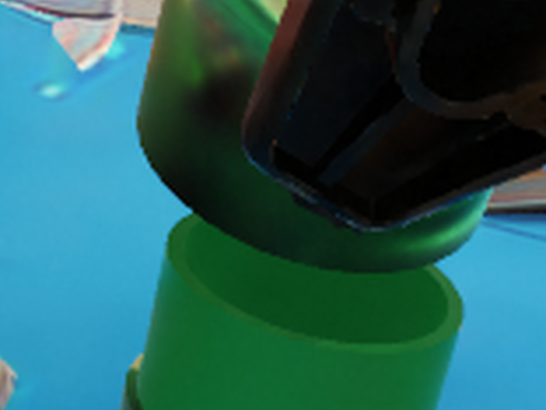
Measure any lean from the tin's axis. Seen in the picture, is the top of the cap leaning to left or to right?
right
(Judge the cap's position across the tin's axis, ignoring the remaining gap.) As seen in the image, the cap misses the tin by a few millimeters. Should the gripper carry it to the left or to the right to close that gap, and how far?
To the right, 2.7 mm
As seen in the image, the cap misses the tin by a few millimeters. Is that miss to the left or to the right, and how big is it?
To the left, 2.7 mm
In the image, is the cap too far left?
Yes
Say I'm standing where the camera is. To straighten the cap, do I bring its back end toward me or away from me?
Away
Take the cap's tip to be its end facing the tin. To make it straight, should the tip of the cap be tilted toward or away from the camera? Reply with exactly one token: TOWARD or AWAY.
TOWARD
